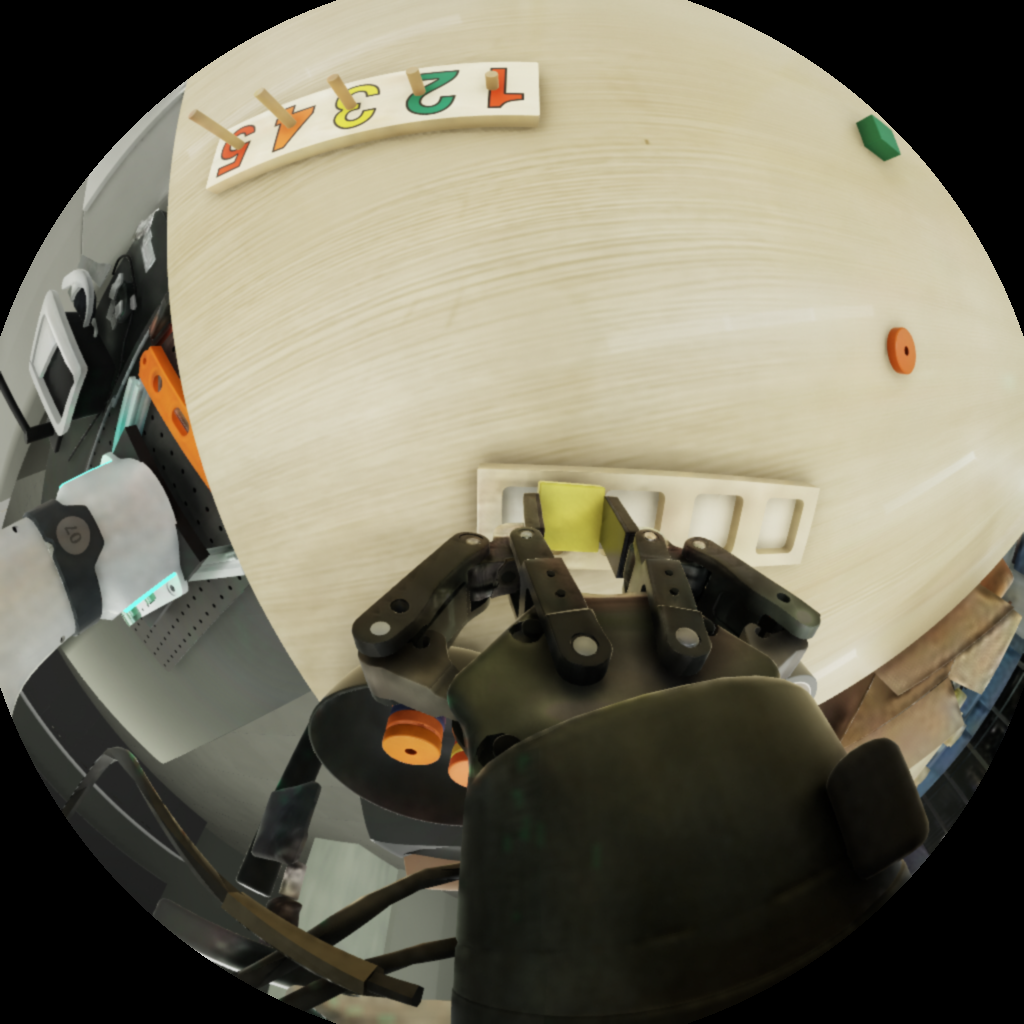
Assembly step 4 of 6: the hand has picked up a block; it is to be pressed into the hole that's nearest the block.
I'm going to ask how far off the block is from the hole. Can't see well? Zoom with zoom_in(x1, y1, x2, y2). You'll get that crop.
zoom_in(430, 410, 640, 620)
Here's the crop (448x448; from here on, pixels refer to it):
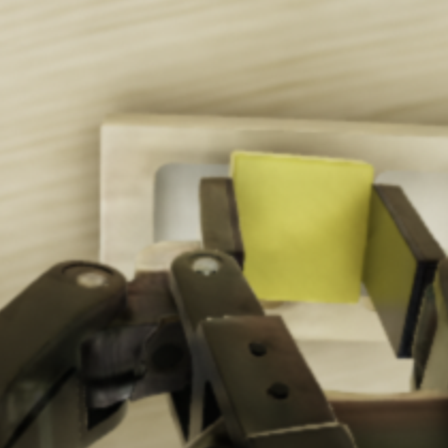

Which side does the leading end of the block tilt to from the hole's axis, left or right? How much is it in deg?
Left, 3.9°

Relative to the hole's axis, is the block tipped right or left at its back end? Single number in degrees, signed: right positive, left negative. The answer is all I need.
3.9

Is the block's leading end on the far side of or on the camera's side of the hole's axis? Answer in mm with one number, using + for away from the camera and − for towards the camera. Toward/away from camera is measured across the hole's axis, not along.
-1.7

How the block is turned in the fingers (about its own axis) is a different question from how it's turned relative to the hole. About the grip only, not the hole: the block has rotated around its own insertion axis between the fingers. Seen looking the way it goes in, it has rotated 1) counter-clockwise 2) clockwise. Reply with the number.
2

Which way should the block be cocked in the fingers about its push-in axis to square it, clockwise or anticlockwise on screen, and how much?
anticlockwise, 2.4°

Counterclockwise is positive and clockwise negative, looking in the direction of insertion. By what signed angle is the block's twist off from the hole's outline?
-2.2°

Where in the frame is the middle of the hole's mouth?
[223, 238]

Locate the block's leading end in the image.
[291, 223]

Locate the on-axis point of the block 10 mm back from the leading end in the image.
[299, 231]

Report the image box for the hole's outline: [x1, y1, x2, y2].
[150, 162, 299, 310]

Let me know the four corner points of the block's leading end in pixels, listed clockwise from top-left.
[230, 149], [363, 160], [348, 292], [219, 285]

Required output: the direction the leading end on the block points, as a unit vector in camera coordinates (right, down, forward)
[-0.02, -0.17, 0.98]

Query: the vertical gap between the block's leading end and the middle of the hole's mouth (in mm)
7.0 mm

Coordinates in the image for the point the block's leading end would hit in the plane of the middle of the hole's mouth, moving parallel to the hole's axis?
[287, 213]
